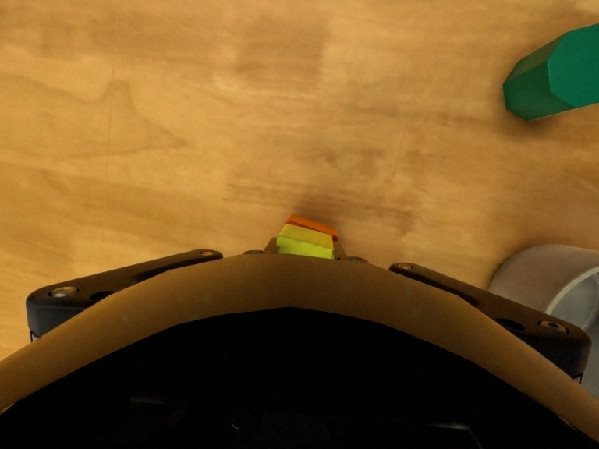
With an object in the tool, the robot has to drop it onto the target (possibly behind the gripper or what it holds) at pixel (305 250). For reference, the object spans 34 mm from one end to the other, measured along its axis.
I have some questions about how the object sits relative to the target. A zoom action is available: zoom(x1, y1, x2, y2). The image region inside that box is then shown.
zoom(220, 190, 360, 330)
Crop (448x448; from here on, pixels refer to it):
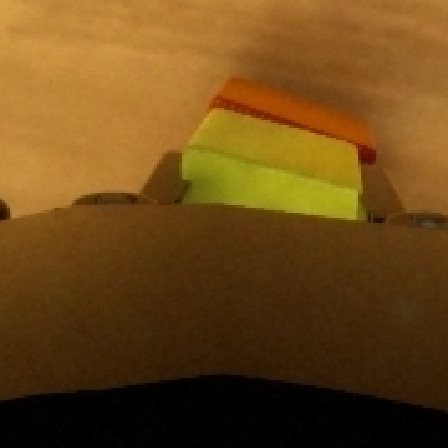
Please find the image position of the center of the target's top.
(271, 192)
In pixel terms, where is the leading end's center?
(278, 198)
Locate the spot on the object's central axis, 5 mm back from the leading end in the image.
(277, 206)
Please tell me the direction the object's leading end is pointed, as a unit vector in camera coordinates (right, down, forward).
[0.07, -0.17, 0.98]
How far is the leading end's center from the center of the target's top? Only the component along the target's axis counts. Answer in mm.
Can't tell exactly when looking along the axis: roughly 0 to 16 mm. A look from the side would help.
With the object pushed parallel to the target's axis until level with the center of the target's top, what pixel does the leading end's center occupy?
(279, 197)
